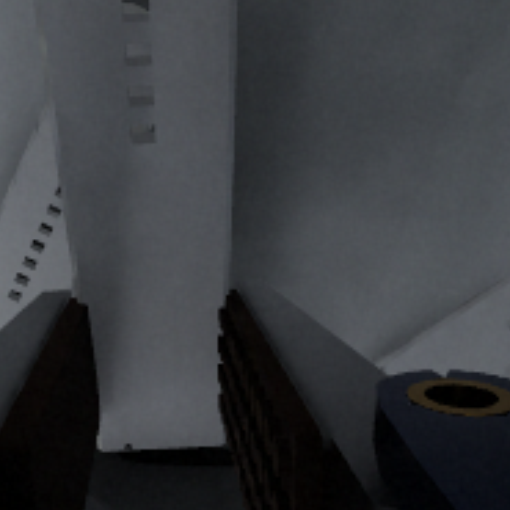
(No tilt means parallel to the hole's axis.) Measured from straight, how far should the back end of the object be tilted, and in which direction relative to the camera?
11.8°, away from the camera

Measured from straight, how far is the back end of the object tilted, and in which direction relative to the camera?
11.8°, toward the camera

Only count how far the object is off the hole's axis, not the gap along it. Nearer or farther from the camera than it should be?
nearer

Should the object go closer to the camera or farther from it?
Farther

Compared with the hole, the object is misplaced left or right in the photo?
Left

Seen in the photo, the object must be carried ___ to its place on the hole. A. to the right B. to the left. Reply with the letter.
A

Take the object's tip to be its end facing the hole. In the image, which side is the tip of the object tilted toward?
Right
